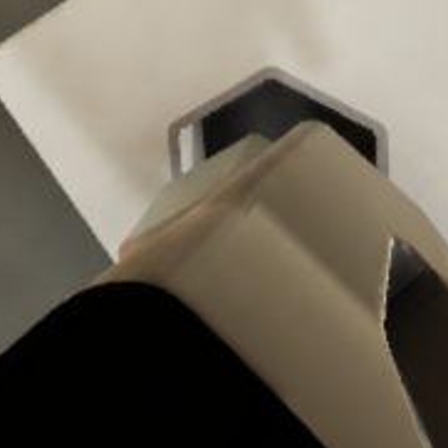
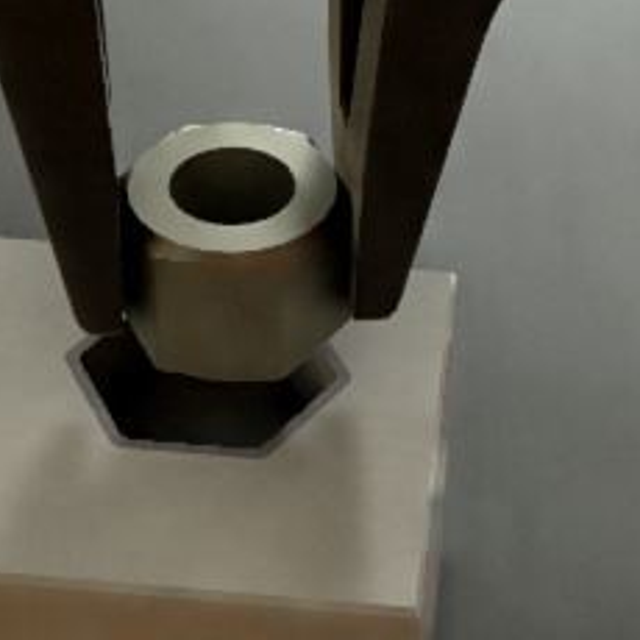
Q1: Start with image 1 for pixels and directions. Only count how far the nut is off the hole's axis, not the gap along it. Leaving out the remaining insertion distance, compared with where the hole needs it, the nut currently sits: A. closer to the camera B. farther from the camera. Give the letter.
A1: B
